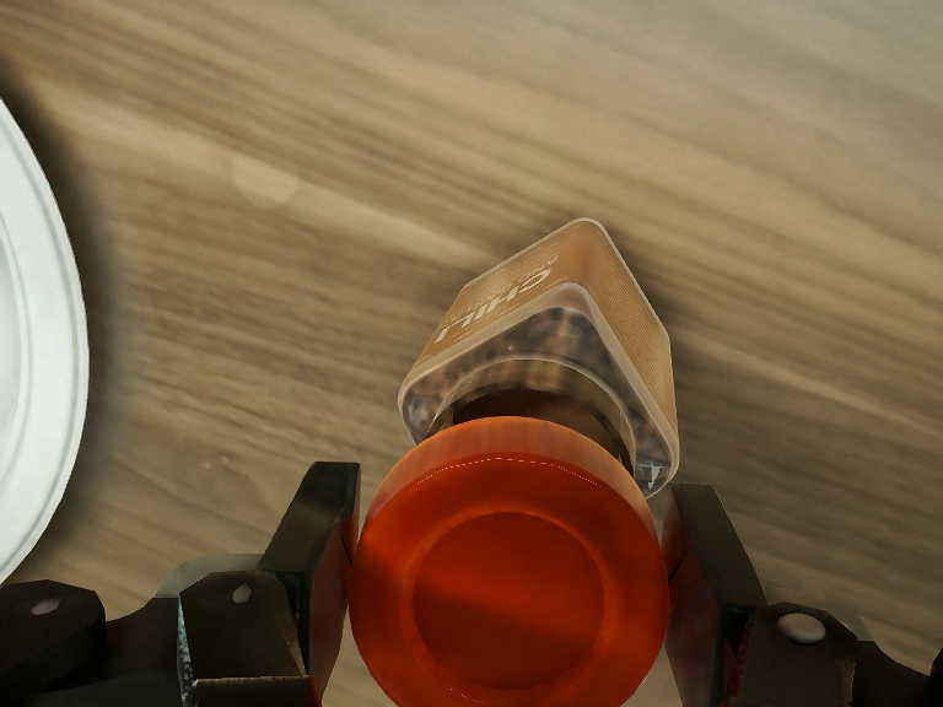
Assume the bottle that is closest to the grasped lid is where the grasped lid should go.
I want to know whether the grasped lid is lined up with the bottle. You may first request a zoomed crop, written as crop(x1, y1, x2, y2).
crop(230, 197, 740, 707)
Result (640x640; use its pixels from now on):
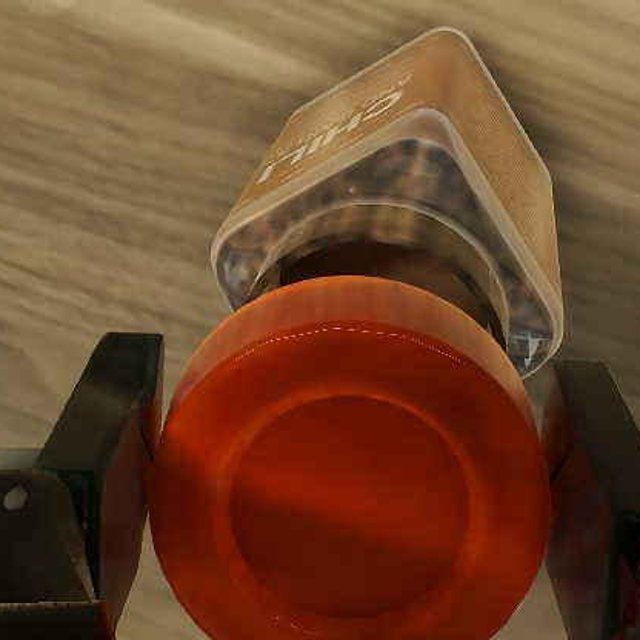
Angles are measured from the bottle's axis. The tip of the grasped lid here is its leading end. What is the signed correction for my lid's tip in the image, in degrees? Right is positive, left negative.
5°
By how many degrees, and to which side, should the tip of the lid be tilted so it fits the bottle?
5° to the right
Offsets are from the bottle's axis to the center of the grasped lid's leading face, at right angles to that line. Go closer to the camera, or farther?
Closer.
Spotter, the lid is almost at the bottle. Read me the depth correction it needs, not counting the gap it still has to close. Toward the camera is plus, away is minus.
+1.7 mm
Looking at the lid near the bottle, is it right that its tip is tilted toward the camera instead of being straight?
No
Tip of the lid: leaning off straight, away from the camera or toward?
Away
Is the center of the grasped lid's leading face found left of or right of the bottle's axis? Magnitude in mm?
Right, 0.4 mm
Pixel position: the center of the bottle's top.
(368, 360)
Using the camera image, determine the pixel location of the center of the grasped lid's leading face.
(349, 453)
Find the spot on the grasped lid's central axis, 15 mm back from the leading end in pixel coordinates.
(348, 510)
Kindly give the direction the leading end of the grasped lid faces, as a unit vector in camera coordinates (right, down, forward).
[0.04, -0.22, 0.97]
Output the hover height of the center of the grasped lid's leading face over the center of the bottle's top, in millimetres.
22.8 mm
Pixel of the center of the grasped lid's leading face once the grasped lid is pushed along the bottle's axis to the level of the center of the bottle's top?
(368, 372)
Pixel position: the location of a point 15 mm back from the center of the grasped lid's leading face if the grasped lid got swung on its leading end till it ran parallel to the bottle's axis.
(333, 520)
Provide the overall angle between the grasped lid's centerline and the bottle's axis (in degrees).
8°
